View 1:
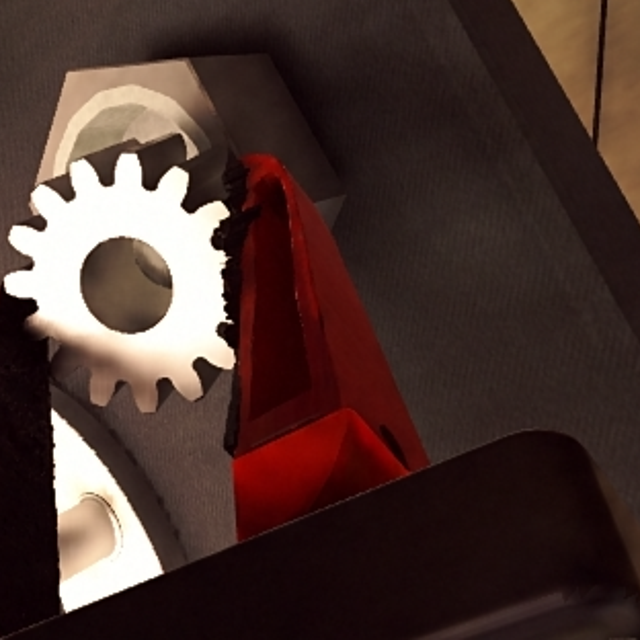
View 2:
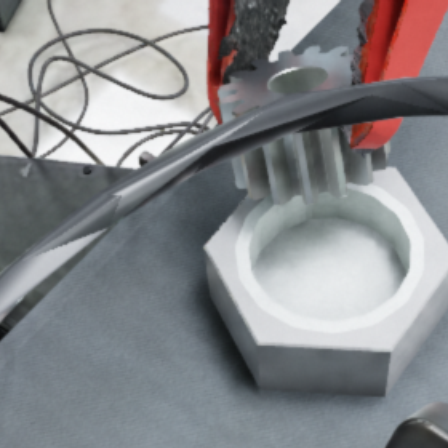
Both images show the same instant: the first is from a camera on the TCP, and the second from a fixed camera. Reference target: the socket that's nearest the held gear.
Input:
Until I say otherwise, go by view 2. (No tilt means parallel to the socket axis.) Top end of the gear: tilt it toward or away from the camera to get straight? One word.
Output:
toward
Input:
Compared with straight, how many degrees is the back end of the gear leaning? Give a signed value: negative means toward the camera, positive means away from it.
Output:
+23°
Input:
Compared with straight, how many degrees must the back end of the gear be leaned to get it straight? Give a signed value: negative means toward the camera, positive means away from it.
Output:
-23°
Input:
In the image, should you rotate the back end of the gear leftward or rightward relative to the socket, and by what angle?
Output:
Rightward, 9°
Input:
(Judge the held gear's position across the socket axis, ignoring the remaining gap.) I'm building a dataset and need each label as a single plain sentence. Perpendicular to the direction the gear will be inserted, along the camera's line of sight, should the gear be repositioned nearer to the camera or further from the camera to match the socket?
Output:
It should be repositioned nearer to the camera.
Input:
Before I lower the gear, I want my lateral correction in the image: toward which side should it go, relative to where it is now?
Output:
The right.
